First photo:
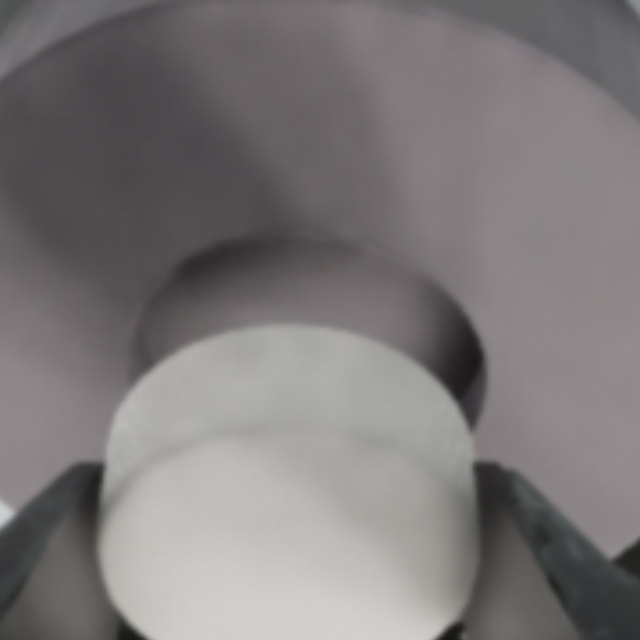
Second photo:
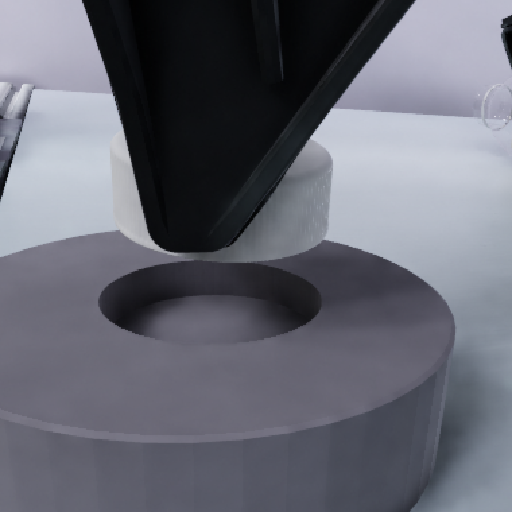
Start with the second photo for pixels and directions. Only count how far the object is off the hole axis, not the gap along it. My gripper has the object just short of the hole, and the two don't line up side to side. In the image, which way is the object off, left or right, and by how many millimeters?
Right, 2.1 mm
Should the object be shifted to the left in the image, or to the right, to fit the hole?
It should be shifted to the left.
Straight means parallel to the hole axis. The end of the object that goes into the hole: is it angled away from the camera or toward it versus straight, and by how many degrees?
Away from the camera, 6°
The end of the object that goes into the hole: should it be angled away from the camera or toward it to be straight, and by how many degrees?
Toward the camera, 6°
